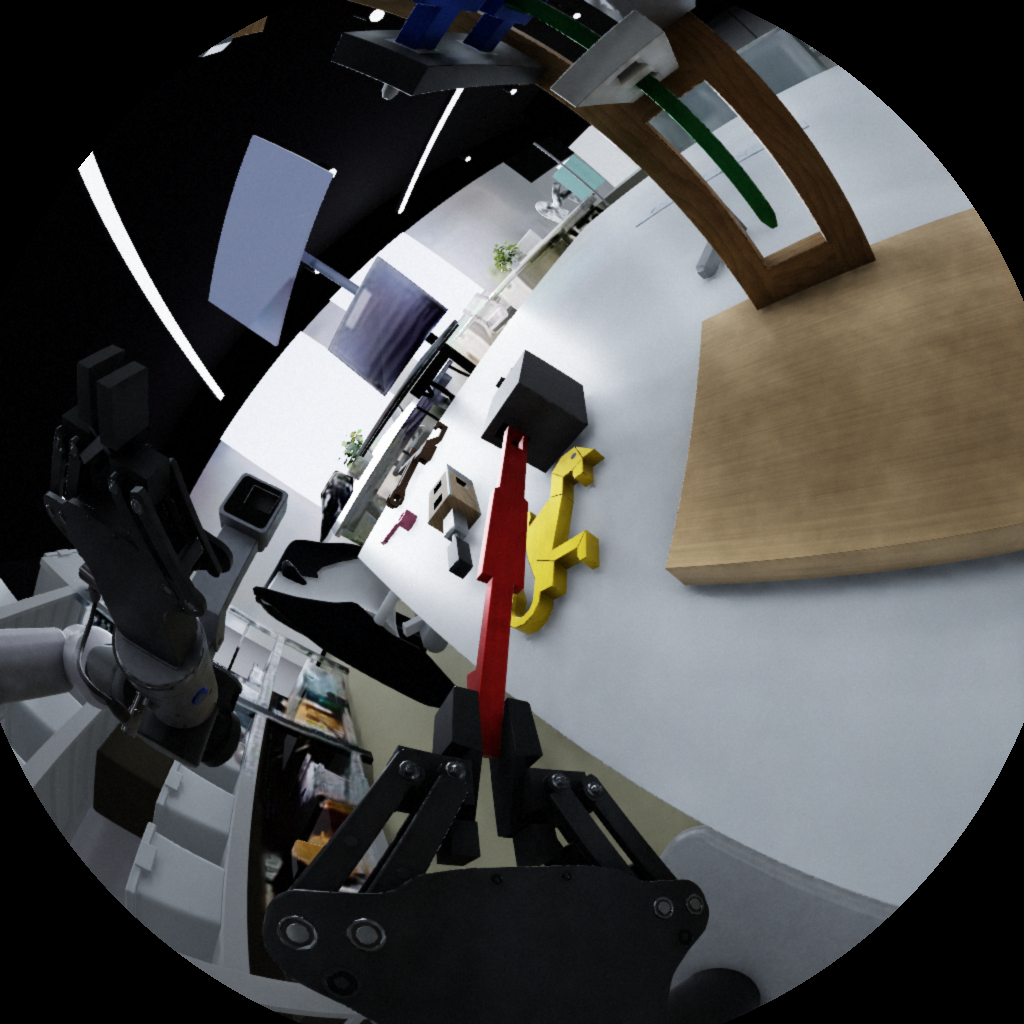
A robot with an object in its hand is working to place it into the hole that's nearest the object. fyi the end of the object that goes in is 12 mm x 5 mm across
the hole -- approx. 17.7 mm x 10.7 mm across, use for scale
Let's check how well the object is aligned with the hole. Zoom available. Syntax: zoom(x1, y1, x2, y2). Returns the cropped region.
zoom(450, 370, 570, 490)
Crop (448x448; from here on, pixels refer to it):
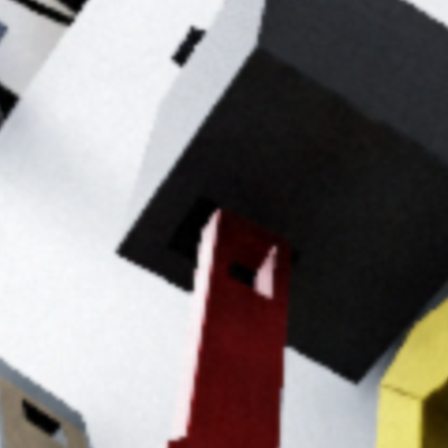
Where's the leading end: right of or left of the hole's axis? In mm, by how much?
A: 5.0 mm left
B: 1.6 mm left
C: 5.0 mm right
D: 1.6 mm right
D
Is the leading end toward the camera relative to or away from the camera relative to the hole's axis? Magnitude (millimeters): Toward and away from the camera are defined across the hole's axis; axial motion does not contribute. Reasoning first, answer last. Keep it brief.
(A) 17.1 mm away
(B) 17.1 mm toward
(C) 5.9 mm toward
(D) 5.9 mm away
Leading end at (248, 225), hole at (233, 249)
Gap along the axis ≈ 2.0 mm
Pushed straight in, it lands at (250, 218)
Its miss has a component of 33.5 px toward the camera
Scale that way ≈ 5.69 px/mm
Offset = 33.5 / 5.69 = 5.9 mm
So: C
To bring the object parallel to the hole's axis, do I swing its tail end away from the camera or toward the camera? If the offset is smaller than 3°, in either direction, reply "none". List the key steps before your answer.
Leading end at (248, 225)
30 mm back along its center line: (236, 343)
If it were straight, that would be at (228, 347)
The difference has a component of 5.7 px toward the camera
At about 6.22 px/mm, that's 5.7 / 6.22 = 0.9 mm
Its tail end leans asin(0.9 / 30) = 2° that way, so its leading end points away from the camera
So: none
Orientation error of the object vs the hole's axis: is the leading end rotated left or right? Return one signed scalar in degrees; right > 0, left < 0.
-2
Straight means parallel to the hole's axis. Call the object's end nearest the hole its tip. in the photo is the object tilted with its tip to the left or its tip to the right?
left
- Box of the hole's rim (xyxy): [164, 195, 302, 301]
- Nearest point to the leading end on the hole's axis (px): (232, 256)
